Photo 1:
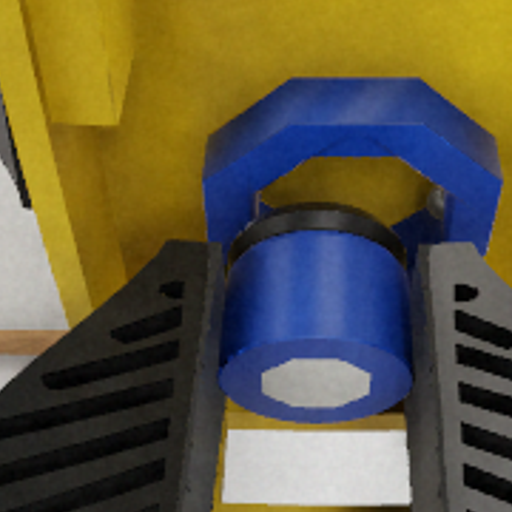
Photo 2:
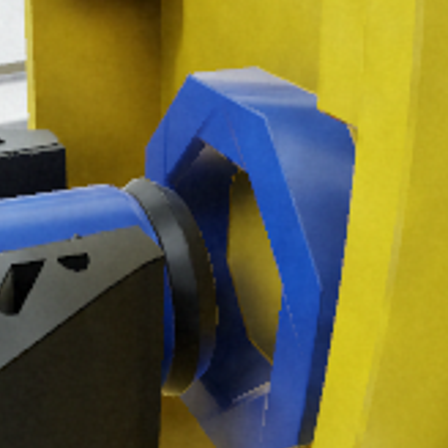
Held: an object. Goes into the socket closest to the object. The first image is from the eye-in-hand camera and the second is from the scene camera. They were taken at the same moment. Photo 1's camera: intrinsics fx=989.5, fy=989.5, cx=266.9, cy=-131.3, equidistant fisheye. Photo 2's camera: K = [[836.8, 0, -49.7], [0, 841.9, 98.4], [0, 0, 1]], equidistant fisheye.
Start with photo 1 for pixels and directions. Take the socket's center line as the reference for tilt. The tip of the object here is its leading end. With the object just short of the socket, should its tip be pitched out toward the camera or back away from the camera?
Back away from the camera
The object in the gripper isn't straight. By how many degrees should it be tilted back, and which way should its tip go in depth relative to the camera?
1.6°, tip away from the camera
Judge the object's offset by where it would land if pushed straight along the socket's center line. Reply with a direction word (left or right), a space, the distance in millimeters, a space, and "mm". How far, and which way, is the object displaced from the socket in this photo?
left 4.1 mm
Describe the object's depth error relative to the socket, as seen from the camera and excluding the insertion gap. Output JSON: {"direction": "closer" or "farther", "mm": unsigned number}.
{"direction": "farther", "mm": 2.2}
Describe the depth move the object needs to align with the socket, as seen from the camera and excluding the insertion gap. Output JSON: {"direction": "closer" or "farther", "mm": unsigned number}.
{"direction": "closer", "mm": 2.2}
